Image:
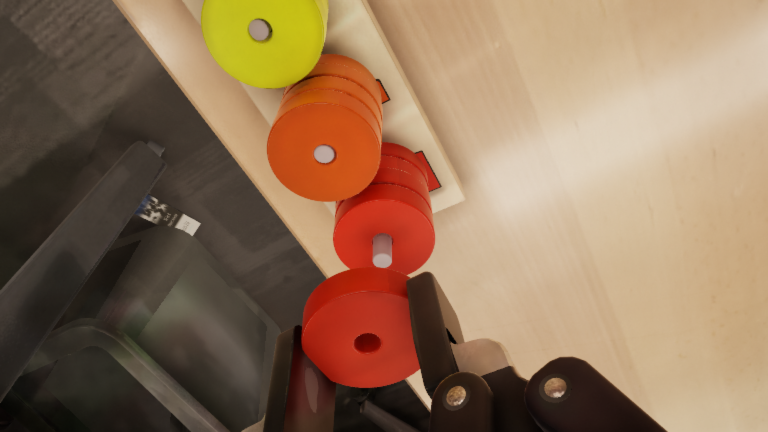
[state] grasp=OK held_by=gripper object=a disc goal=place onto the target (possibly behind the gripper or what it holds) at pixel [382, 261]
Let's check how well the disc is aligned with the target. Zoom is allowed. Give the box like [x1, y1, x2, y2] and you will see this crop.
[260, 200, 470, 410]
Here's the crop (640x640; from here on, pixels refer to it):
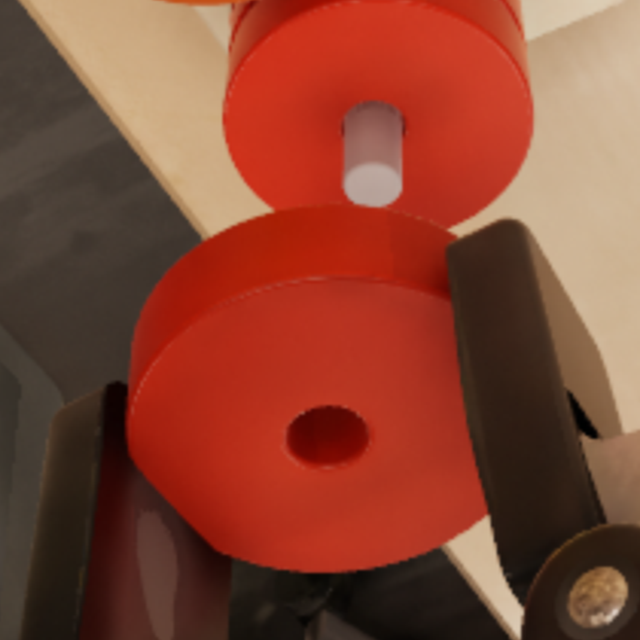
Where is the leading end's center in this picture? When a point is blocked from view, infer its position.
[329, 355]
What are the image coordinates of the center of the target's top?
[372, 186]
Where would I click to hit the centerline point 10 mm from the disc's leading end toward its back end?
[334, 433]
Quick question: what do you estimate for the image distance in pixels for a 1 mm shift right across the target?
8.8
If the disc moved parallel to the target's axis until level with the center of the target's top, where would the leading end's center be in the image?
[336, 126]
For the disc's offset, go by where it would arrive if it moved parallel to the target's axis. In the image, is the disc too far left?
Yes
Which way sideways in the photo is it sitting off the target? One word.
left
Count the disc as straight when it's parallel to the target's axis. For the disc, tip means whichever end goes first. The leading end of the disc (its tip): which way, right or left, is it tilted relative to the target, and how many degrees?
Left, 3.6°
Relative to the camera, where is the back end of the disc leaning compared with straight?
Toward the camera
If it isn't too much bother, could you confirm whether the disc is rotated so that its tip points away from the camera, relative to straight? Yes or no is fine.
Yes
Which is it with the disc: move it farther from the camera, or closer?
Move it farther from the camera, 9 mm.
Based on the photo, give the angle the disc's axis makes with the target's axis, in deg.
4.5 degrees
